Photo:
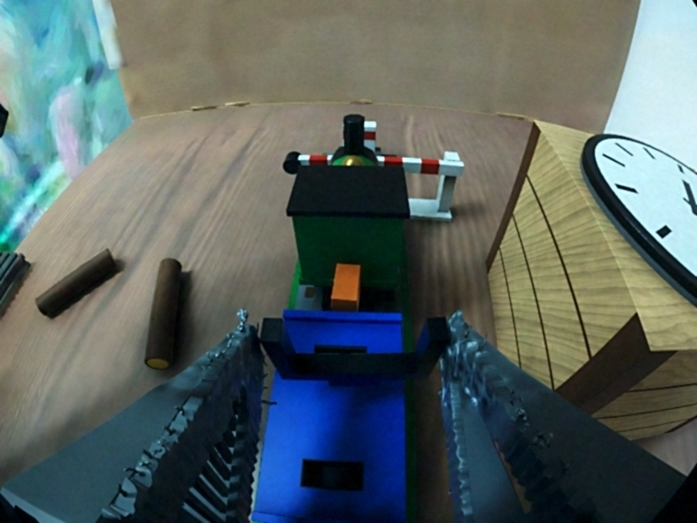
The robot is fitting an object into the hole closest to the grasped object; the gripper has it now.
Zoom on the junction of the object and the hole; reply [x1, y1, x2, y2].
[270, 270, 460, 460]
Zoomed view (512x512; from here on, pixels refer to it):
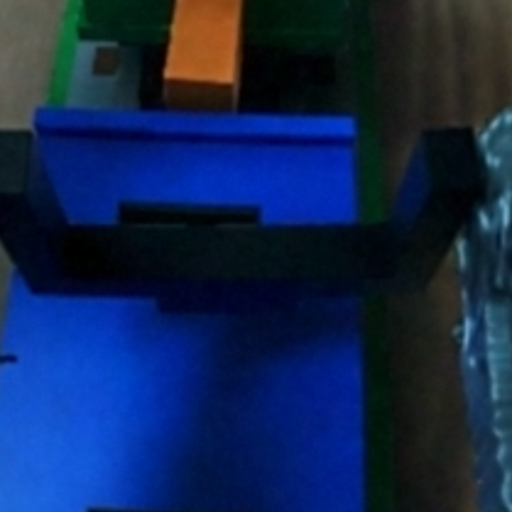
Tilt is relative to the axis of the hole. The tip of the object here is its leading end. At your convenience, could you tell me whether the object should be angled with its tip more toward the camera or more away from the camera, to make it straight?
Toward
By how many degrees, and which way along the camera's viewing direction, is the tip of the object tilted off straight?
4° away from the camera
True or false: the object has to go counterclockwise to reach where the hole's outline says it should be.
False.
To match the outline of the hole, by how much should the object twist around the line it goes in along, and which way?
Clockwise, 2°.
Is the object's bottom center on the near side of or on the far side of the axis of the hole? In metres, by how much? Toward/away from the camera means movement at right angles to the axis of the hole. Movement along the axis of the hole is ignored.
0.0151 m to the near side
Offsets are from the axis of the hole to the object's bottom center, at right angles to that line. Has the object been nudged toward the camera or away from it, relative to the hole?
Toward it
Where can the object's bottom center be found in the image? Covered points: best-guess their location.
[228, 292]
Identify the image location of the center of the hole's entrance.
[187, 235]
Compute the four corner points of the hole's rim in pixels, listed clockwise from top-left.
[124, 206], [254, 211], [253, 264], [118, 258]
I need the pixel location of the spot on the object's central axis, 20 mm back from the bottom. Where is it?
[227, 243]
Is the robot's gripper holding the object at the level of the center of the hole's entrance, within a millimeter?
No
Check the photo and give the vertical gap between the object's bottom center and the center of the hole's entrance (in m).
0.0108
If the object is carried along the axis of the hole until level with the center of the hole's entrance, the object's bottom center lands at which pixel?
[227, 319]
